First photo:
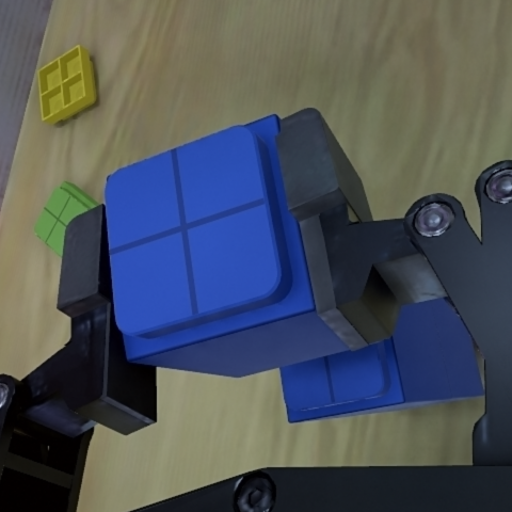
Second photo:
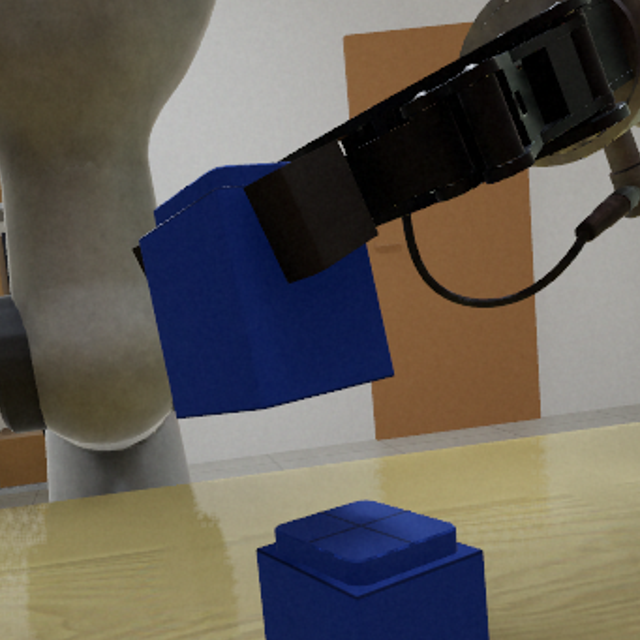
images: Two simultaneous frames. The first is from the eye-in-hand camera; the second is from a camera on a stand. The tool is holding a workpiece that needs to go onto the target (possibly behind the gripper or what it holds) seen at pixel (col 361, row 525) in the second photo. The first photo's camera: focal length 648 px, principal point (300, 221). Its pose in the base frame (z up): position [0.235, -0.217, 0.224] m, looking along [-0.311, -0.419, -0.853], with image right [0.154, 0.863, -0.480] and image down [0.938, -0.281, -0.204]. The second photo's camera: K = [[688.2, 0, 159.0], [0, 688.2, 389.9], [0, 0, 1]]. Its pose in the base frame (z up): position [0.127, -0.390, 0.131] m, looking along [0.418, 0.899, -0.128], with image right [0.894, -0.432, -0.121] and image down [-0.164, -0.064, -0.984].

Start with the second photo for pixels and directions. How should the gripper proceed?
Swing the workpiece's tail end 7 degrees right and 6 degrees to the near side, pivoting on its leading end. Twist it 3 degrees clockwise, as seen from its tail end. Move the workpiece 13 mm right. Then guide it straight on.
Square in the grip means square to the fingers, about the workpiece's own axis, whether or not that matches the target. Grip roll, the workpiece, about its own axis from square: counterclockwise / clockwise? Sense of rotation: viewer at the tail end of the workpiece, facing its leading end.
clockwise
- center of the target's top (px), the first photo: (324, 347)
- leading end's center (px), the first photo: (292, 283)
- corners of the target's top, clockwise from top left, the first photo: (269, 305), (364, 279), (386, 395), (284, 413)
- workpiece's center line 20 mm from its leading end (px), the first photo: (251, 262)
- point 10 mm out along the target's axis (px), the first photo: (304, 345)
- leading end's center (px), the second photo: (280, 398)
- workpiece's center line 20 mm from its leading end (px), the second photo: (259, 300)
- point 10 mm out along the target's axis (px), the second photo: (356, 477)
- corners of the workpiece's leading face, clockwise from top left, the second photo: (175, 419), (292, 390), (396, 375), (263, 409)
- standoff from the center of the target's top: 27 mm
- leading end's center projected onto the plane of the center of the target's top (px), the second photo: (293, 528)
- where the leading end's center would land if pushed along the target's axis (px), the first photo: (348, 297)
